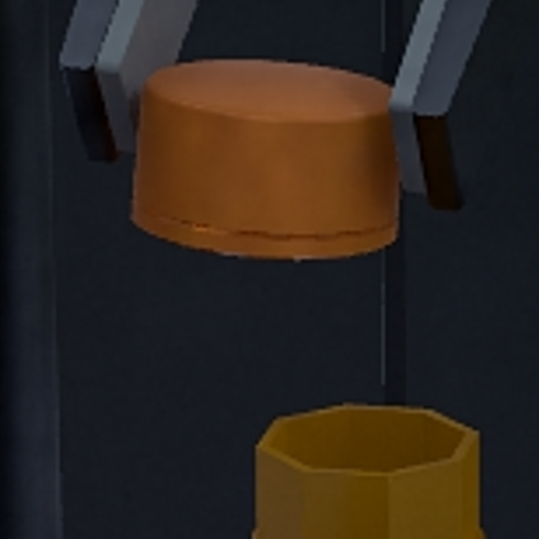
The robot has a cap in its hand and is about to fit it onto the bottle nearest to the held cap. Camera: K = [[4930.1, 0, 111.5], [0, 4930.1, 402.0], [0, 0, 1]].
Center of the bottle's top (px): x=367, y=439

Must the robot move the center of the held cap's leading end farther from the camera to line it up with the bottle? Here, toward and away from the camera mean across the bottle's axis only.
No

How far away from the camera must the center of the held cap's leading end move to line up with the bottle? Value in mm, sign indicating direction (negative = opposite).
-15.6
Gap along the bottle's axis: 21.9 mm
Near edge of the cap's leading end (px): x=263, y=260
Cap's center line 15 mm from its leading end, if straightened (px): x=262, y=109
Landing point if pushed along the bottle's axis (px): x=266, y=399
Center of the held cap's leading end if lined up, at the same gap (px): x=366, y=265

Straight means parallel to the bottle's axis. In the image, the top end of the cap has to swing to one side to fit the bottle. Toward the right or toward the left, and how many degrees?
Toward the left, 4.8°

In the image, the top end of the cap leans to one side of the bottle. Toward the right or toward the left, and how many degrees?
Toward the right, 4.8°
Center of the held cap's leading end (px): x=263, y=228

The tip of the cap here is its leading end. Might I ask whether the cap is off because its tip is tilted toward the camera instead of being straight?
Yes

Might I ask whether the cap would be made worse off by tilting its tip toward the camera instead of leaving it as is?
Yes
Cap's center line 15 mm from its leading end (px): x=272, y=108
